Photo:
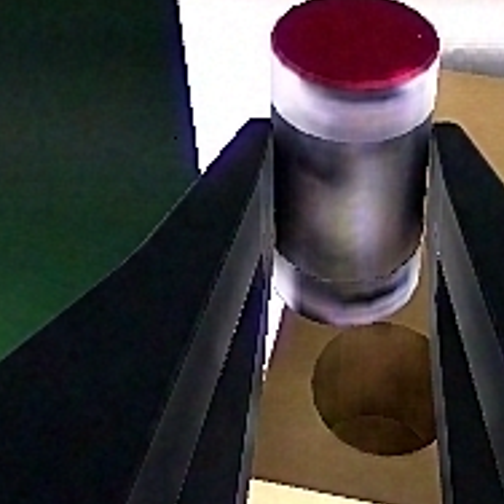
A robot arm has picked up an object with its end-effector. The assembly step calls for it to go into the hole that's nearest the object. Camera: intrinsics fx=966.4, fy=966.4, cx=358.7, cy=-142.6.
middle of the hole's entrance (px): (384, 384)
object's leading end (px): (343, 266)
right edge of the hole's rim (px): (457, 393)
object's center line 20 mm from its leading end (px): (350, 135)
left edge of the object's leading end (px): (267, 258)
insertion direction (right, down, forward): [-0.06, 0.90, 0.43]
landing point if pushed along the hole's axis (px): (334, 381)
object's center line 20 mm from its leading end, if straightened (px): (353, 140)
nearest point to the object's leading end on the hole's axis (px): (397, 270)

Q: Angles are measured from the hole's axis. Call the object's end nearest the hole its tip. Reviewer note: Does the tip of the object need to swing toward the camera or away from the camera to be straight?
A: The tip needs to swing 3° away from the camera.

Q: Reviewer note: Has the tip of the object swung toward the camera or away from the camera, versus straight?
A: The tip has swung 3° toward the camera.
